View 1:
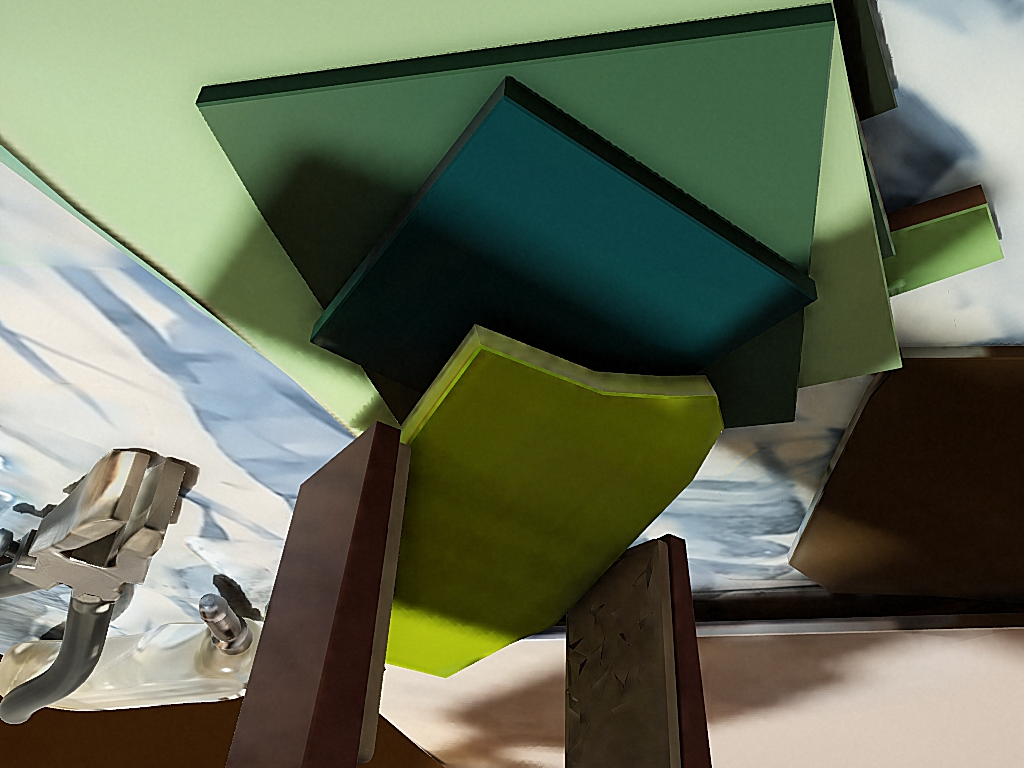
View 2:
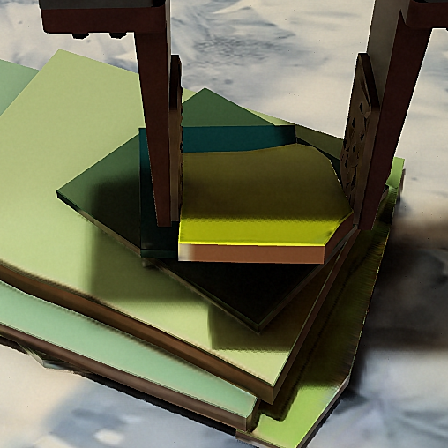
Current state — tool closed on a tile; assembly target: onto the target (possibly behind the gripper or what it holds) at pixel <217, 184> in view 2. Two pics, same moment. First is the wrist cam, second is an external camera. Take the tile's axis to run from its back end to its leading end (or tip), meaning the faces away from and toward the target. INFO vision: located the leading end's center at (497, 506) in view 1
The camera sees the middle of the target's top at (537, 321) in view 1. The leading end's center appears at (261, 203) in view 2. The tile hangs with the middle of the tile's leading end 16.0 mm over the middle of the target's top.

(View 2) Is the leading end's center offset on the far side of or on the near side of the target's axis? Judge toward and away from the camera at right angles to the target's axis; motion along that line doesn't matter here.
Near side
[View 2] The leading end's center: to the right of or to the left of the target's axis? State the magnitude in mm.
Right, 12 mm
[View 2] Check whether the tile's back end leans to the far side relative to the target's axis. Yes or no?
Yes
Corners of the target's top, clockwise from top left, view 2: (138, 126), (296, 123), (313, 253), (129, 253)
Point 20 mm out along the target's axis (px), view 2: (217, 135)
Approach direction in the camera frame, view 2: [0.11, 0.72, 0.68]
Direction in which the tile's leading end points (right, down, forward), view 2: [0.05, 0.93, 0.36]
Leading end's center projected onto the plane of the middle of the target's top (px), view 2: (259, 242)
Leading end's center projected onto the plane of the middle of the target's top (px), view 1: (504, 417)
